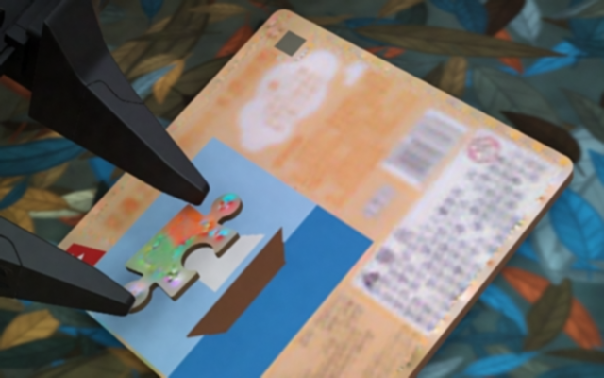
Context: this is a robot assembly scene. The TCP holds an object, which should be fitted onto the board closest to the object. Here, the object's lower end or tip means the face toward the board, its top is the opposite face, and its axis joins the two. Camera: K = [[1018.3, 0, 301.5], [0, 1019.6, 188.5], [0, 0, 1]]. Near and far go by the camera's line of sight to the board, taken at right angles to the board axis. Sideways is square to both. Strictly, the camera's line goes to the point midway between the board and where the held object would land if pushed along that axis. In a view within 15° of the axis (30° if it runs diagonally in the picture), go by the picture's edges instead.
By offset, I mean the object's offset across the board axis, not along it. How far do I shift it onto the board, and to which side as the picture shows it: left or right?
37 mm to the right
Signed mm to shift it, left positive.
-37 mm
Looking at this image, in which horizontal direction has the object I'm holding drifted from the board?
To the left.
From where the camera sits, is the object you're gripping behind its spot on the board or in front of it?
In front
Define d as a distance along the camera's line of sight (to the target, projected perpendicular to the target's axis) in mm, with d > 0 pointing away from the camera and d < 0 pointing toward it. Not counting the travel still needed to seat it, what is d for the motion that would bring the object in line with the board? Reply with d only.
12
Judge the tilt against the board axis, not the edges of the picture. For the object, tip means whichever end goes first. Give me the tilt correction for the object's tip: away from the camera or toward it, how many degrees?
Away from the camera, 13°
